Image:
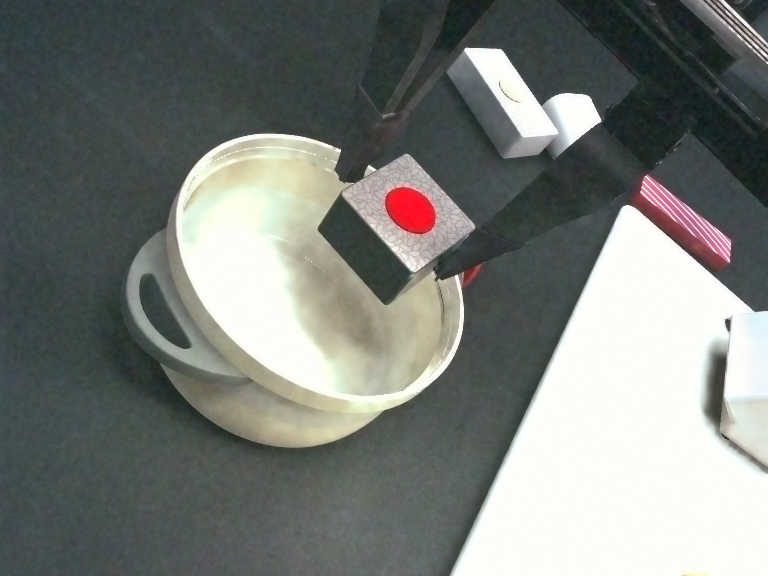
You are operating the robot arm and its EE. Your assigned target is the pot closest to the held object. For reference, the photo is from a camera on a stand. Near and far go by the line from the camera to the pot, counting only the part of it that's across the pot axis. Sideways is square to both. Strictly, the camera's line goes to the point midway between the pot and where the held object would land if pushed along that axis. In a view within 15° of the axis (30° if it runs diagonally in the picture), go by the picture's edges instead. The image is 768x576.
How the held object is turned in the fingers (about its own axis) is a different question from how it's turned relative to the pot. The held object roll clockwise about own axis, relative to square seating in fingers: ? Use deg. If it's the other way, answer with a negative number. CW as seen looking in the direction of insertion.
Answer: +1
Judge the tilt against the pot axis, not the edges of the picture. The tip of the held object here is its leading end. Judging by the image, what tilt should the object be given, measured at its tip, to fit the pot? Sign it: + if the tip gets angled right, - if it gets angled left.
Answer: -2°
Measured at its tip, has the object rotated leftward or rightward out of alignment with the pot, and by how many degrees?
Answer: Rightward, 2°
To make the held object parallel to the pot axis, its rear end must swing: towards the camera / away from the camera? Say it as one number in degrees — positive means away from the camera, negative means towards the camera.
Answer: +6
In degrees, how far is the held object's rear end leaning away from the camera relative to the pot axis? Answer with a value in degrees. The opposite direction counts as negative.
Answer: -6
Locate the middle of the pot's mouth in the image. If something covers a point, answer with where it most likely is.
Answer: [331, 256]
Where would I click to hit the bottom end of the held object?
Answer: [383, 245]
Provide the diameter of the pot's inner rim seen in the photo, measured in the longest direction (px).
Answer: 311
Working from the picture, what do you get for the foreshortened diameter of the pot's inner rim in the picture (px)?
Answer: 215
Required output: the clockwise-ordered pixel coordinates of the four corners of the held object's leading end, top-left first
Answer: [314, 229], [381, 188], [447, 260], [384, 308]
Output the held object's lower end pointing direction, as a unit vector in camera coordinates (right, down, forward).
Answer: [-0.42, 0.50, 0.76]
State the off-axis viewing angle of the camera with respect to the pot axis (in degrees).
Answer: 46
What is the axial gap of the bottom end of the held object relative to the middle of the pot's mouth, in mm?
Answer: 16.1
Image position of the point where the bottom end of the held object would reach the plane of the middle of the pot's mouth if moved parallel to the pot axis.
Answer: [361, 270]
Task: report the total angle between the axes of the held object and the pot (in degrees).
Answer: 7
